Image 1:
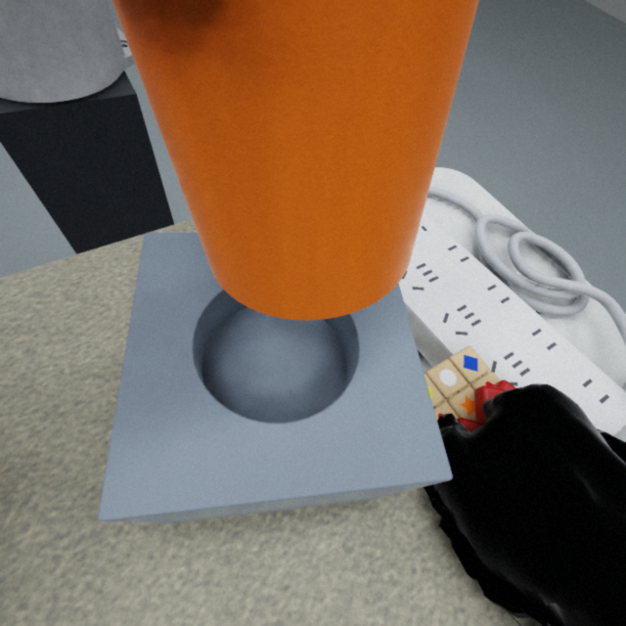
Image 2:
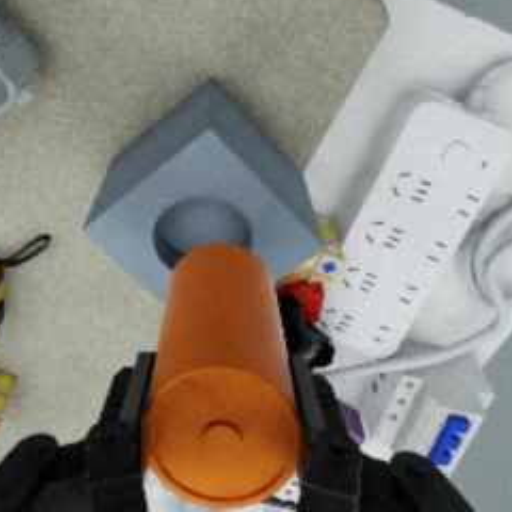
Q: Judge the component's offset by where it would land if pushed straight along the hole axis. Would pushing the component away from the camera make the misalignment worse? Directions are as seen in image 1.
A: Yes
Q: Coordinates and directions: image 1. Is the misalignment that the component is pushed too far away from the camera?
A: Yes
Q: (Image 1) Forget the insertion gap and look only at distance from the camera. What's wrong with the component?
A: Too far from the camera.
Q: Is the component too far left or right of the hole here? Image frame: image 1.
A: right
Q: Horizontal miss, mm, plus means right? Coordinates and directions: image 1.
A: 5 mm
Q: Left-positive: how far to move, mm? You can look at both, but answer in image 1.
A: 5 mm
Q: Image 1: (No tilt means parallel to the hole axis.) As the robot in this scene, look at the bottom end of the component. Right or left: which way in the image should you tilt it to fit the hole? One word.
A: left
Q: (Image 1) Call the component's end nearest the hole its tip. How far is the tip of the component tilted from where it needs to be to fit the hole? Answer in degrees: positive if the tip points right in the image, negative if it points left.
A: +9°
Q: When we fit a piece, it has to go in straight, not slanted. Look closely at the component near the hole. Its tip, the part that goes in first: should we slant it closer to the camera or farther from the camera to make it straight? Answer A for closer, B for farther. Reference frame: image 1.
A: B
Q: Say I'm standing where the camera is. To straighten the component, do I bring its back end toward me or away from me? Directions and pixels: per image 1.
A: Toward
